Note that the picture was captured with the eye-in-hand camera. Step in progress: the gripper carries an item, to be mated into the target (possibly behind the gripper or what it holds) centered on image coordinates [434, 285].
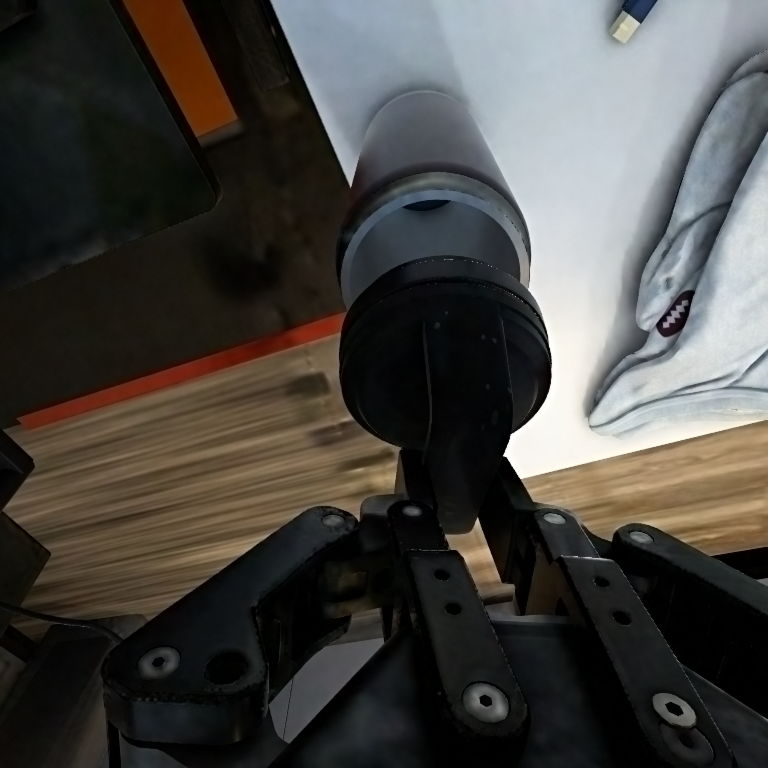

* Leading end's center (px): (439, 330)
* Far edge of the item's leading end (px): (445, 389)
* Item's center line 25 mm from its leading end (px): (443, 376)
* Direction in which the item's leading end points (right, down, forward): [0.01, -0.73, 0.68]
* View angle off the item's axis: 41.5°
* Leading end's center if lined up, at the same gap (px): (436, 307)
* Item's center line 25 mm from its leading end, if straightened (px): (443, 366)
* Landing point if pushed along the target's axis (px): (437, 307)

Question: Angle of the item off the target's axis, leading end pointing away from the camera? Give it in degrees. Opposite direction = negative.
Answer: -10.4

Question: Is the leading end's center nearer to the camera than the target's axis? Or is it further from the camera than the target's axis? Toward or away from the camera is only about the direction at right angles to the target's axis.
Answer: Further

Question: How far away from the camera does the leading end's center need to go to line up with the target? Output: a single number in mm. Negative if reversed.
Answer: -11
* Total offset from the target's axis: 11 mm
